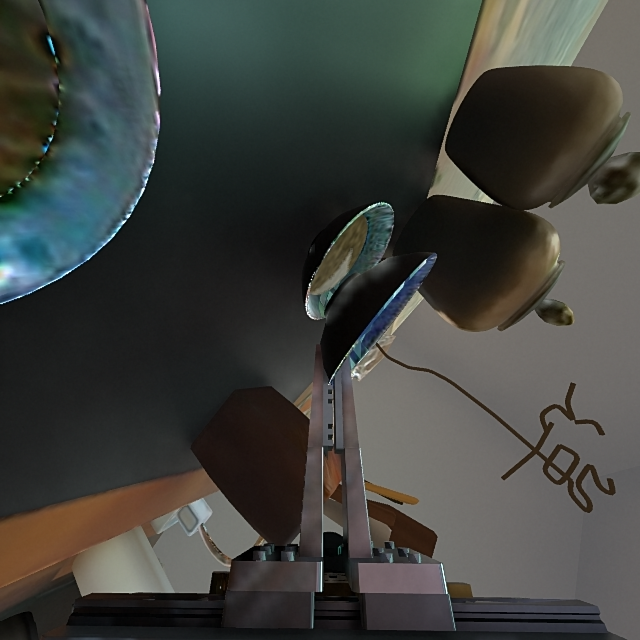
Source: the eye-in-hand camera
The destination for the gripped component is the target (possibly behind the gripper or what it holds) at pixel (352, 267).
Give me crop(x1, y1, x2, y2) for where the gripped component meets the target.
crop(190, 160, 500, 470)
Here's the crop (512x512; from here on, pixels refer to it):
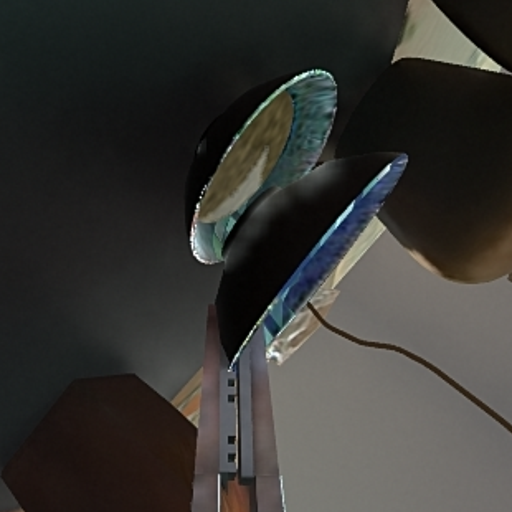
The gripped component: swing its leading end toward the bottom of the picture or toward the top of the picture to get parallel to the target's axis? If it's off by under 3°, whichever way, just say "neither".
neither
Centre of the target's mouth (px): (268, 177)
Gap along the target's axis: 16.3 mm
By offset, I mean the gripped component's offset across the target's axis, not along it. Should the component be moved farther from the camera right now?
Yes
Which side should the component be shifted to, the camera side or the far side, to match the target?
The far side, 30.7 mm.
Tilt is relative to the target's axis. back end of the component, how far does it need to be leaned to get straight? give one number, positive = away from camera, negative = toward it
-4°
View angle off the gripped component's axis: 75°
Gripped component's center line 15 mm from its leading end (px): (287, 251)
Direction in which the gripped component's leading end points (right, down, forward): [-0.75, -0.61, 0.27]
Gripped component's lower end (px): (250, 223)
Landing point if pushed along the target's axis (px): (214, 196)
